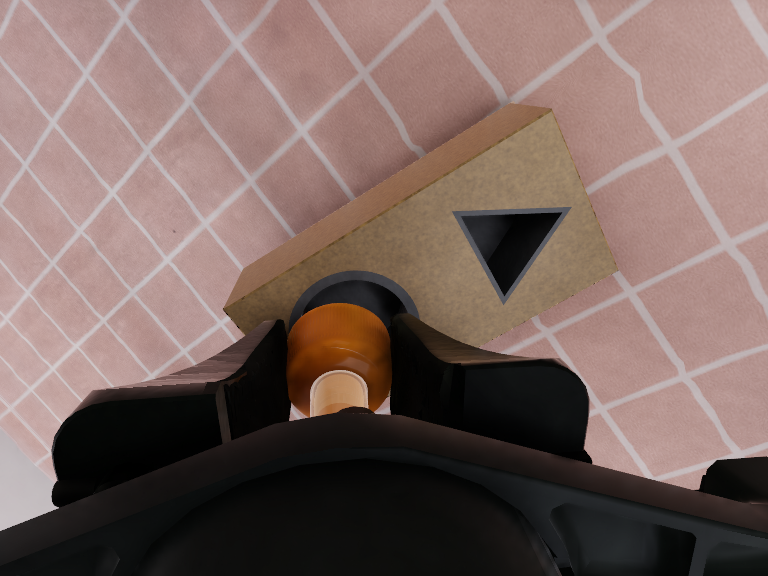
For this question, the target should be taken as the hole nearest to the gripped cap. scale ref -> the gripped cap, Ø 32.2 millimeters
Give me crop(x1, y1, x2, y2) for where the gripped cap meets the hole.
crop(250, 240, 470, 460)
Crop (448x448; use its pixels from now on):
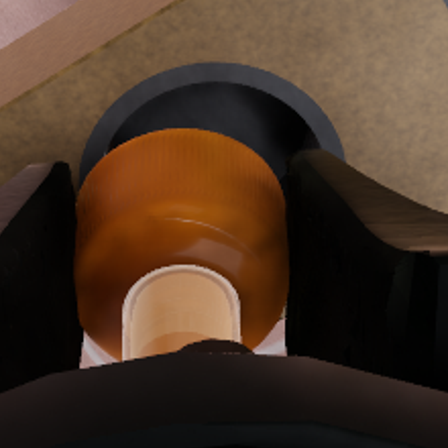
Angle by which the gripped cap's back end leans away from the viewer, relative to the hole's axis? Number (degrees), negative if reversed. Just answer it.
4
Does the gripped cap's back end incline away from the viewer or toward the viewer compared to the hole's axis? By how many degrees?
4 deg away
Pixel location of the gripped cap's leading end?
(181, 215)
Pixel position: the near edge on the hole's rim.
(211, 81)
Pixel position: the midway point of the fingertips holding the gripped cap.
(181, 228)
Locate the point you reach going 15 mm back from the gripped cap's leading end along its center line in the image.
(180, 275)
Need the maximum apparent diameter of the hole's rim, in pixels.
228
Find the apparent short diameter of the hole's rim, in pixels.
200
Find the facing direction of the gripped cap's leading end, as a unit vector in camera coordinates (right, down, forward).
[-0.08, -0.46, 0.89]
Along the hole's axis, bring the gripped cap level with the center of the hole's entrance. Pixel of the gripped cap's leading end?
(181, 186)
